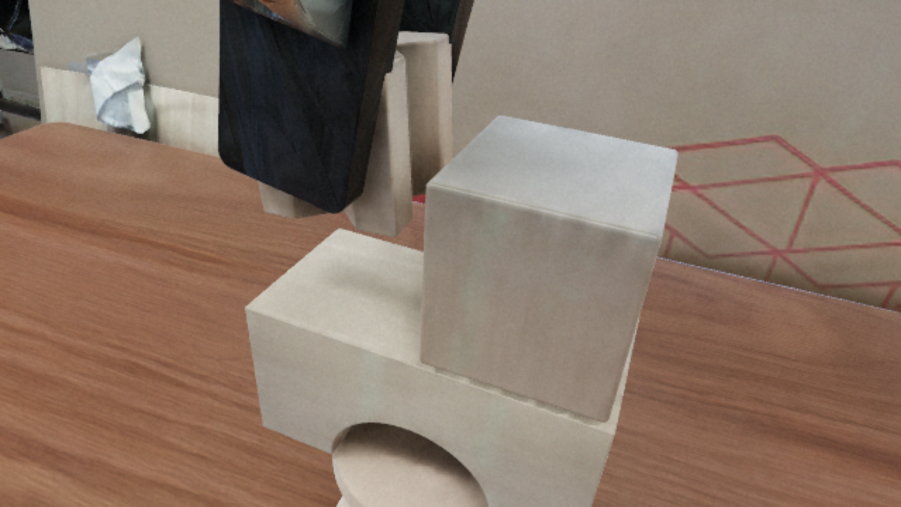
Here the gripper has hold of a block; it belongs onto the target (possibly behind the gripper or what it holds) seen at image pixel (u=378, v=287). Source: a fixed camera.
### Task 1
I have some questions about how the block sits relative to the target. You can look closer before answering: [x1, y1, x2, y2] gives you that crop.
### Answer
[190, 70, 620, 500]
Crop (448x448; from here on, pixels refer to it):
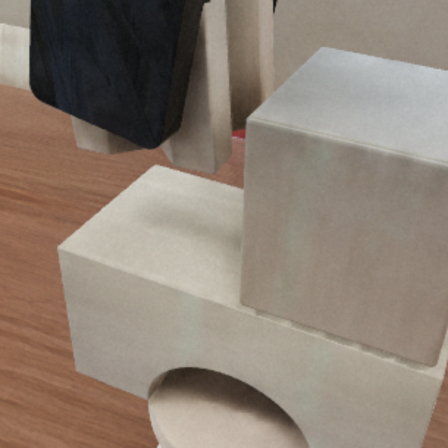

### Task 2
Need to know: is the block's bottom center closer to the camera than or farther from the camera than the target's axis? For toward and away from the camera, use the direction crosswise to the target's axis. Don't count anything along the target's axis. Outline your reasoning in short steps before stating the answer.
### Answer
Bottom at [181, 129], target at [196, 226]
Gap along the axis ≈ 14.6 mm
Pushed straight on, it lands at [183, 203]
Its miss has a component of 23.3 px farther from the camera
Scale that way ≈ 3.39 px/mm
Offset = 23.3 / 3.39 = 6.9 mm
So: farther

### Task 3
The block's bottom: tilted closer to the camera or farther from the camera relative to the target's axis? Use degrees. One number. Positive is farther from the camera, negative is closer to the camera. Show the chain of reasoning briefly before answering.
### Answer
If it were straight, the block would be seen about 62° from end-on
It's seen about 66° from end-on
Its rear end leans 66 - 62 = 4° farther from the camera, so its bottom points closer to the camera
So: -4

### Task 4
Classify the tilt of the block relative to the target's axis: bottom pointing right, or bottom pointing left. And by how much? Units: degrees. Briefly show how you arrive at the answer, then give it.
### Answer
Bottom at [181, 129]
10 mm back along its center line: [176, 70]
If it were straight, that would be at [180, 71]
The difference has a component of 4.7 px left
At about 6.54 px/mm, that's 4.7 / 6.54 = 0.7 mm
Its rear end leans asin(0.7 / 10) = 4° that way, so its bottom points right
So: 4° right

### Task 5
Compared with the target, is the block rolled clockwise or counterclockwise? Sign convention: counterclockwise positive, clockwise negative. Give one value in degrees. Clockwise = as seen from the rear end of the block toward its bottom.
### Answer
0
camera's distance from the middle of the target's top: 10.2 cm
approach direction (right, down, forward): [-0.07, 0.83, 0.55]
